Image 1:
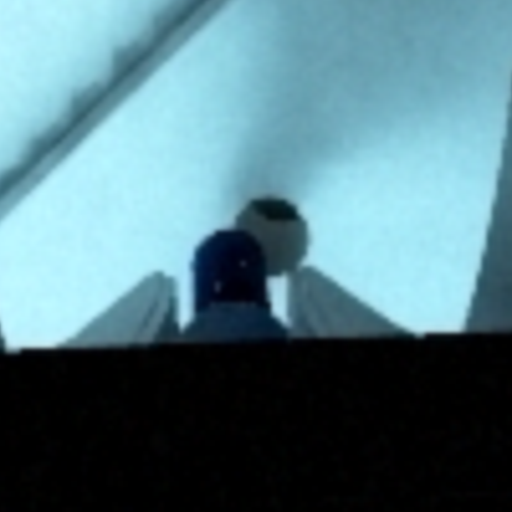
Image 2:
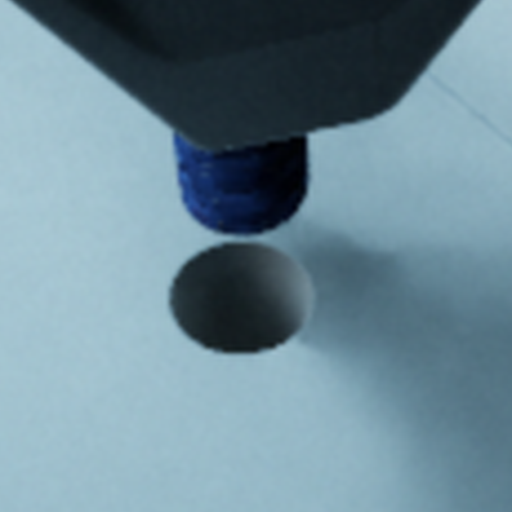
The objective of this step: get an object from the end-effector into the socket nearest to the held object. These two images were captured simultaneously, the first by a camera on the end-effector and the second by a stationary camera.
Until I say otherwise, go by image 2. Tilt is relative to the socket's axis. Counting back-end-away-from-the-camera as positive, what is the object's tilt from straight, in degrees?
-7 degrees
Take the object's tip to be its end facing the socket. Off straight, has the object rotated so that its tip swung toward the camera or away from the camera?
Away from the camera
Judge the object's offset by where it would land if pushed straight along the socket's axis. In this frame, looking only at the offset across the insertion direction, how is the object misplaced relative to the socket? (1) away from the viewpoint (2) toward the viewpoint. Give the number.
1
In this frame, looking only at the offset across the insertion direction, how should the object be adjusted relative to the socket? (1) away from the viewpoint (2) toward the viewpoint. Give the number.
2
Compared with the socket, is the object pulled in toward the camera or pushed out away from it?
Pushed out
